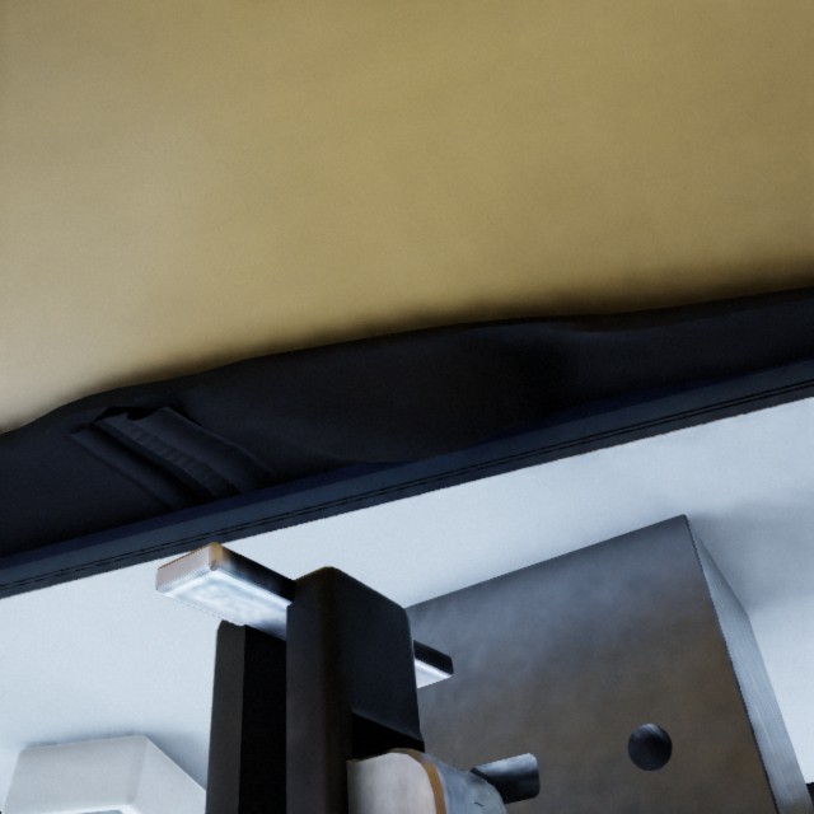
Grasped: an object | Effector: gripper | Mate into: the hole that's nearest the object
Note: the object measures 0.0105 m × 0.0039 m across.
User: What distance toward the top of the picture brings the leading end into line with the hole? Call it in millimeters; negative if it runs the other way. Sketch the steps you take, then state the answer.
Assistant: Leading end at (429,674), hole at (503,781)
Gap along the axis ≈ 30.0 mm
Pushed straight in, it lands at (505,731)
Its miss has a component of 43.2 px toward the top of the picture
Scale that way ≈ 5.37 px/mm
Offset = 43.2 / 5.37 = 8.0 mm
So: -8.0
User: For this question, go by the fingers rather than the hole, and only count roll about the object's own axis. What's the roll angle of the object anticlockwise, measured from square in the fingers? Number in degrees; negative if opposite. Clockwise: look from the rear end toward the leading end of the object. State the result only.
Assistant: -1
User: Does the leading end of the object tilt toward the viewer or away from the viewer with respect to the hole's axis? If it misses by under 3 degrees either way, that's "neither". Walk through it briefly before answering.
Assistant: Leading end at (429,674)
50 mm back along its center line: (231,587)
If it were straight, that would be at (244,539)
The difference has a component of 14.6 px toward the viewer
At about 4.53 px/mm, that's 14.6 / 4.53 = 3.2 mm
Its rear end leans asin(3.2 / 50) = 4° that way, so its leading end points away from the viewer
So: Away
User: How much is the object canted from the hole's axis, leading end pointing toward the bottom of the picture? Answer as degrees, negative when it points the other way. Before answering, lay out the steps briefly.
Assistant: Leading end at (429,674)
50 mm back along its center line: (231,587)
If it were straight, that would be at (244,539)
The difference has a component of 47.3 px toward the bottom of the picture
At about 7.68 px/mm, that's 47.3 / 7.68 = 6.2 mm
Its rear end leans asin(6.2 / 50) = 7° that way, so its leading end points toward the top of the picture
So: -7
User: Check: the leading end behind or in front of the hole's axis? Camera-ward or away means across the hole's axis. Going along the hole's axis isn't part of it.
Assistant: Behind
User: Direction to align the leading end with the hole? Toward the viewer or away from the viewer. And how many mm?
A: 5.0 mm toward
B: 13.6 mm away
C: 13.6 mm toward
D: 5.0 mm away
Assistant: A
